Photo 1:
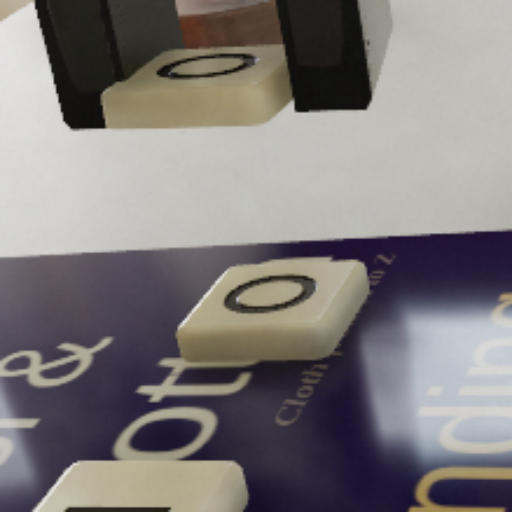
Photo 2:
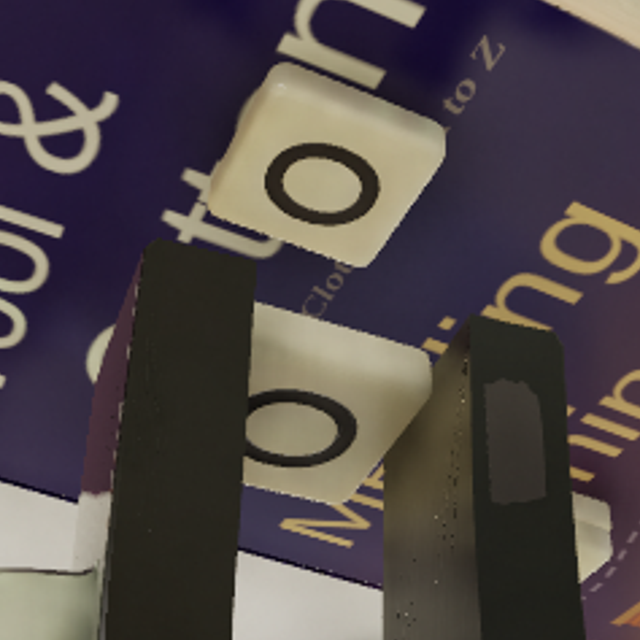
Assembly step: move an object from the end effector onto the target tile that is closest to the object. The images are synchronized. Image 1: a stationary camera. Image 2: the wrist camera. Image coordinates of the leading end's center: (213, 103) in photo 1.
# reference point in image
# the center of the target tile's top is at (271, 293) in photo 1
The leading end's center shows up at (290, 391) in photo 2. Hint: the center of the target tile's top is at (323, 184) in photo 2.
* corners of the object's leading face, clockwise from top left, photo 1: (101, 131), (168, 83), (319, 77), (265, 127)
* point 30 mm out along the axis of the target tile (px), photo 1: (219, 55)
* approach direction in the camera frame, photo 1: [0.21, 0.90, 0.38]
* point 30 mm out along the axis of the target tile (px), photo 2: (308, 415)
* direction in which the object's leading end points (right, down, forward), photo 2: [-0.04, -0.79, 0.61]
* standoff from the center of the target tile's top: 25.3 mm
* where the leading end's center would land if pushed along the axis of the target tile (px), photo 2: (305, 203)
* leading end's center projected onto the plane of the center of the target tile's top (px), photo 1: (258, 304)
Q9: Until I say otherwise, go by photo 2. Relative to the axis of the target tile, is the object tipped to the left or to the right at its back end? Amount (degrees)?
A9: right, 4 degrees
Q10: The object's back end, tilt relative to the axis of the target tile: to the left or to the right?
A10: right
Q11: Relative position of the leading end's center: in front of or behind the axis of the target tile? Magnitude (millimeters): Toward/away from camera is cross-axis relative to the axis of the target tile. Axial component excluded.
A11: behind, 2.7 mm
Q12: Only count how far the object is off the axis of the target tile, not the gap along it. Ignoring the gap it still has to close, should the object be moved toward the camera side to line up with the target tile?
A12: Yes
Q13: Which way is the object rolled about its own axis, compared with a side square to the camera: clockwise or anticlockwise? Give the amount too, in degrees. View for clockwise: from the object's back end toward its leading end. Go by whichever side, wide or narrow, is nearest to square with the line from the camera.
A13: clockwise, 24 degrees
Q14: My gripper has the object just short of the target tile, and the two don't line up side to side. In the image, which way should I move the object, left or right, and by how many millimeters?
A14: Right, 1.7 mm
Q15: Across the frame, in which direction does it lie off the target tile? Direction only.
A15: left
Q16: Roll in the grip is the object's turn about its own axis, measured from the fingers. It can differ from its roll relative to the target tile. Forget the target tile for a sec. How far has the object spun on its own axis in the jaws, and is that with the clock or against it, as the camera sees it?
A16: 5 degrees with the clock
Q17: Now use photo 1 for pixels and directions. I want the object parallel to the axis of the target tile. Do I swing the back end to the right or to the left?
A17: left
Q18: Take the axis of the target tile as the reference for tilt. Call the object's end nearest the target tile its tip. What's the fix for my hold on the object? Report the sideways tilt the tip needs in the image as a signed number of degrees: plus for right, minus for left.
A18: 4°
